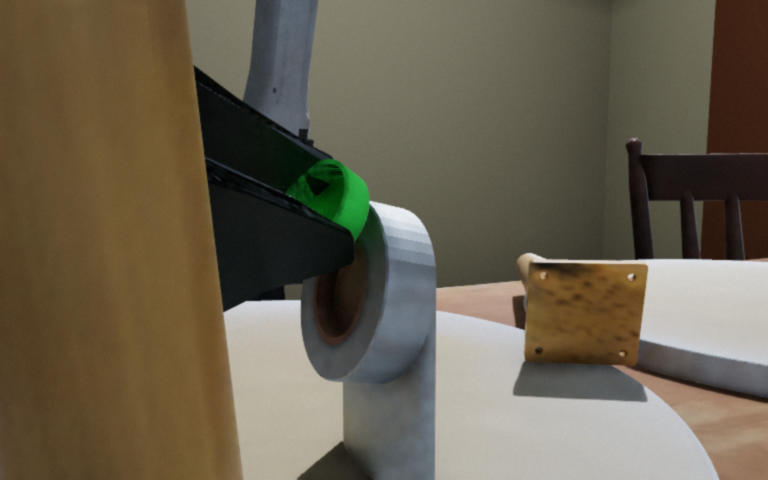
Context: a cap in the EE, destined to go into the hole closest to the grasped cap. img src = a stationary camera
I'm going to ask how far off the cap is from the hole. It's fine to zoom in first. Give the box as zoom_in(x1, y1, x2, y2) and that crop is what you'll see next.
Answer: zoom_in(120, 0, 500, 380)
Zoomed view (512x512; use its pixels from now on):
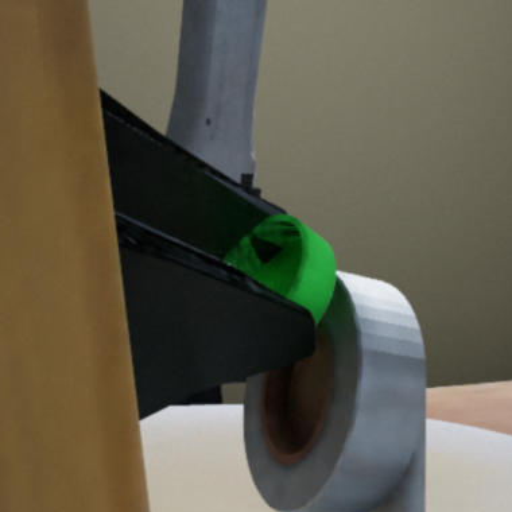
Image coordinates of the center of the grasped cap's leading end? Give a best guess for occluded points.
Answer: [290, 296]
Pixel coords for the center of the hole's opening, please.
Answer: [293, 387]
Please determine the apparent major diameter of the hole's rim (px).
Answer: 134
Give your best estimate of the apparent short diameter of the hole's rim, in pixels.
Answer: 60
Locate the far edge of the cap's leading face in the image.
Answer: [253, 288]
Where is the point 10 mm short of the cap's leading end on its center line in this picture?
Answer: [261, 278]
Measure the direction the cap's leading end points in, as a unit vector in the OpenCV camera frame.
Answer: [0.63, 0.41, 0.66]
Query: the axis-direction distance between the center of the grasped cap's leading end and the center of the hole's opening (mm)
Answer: 5
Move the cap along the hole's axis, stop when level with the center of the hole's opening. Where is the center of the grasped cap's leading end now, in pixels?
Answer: [309, 299]
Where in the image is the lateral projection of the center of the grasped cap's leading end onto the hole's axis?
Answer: [274, 384]
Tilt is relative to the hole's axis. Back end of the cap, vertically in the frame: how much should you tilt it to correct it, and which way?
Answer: 15°, down
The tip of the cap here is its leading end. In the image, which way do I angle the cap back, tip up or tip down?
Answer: Tip up
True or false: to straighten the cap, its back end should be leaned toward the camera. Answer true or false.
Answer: false
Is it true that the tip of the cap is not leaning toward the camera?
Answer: Yes
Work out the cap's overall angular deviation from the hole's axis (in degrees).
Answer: 20
